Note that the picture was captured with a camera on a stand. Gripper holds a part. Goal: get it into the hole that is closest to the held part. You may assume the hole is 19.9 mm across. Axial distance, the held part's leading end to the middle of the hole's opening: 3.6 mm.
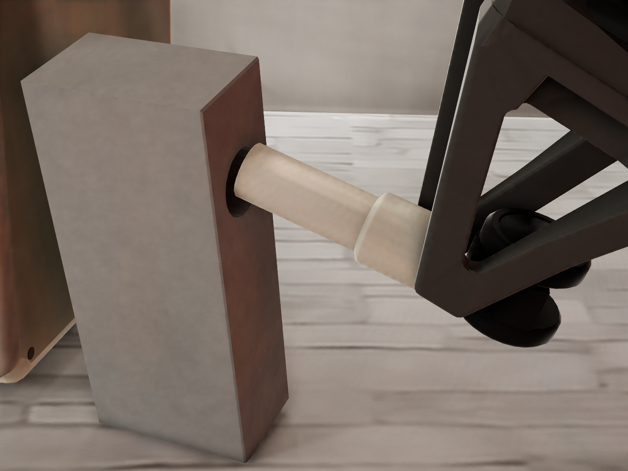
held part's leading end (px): (247, 168)
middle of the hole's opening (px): (242, 181)
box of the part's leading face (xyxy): [233, 142, 260, 195]
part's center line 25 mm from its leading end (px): (330, 207)
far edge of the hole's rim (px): (257, 184)
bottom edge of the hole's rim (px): (236, 217)
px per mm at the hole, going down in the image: 3.6
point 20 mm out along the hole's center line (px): (309, 194)
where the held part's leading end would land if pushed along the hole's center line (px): (235, 166)
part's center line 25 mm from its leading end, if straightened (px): (333, 184)

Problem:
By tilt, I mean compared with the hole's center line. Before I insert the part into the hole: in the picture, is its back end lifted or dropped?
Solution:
Dropped

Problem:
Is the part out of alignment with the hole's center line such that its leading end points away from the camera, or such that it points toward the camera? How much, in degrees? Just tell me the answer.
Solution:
11° toward

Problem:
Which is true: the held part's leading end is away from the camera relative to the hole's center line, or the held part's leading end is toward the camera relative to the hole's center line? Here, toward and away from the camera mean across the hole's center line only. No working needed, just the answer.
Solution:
toward

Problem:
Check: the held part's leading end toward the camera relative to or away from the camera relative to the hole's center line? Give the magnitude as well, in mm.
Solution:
6.5 mm toward
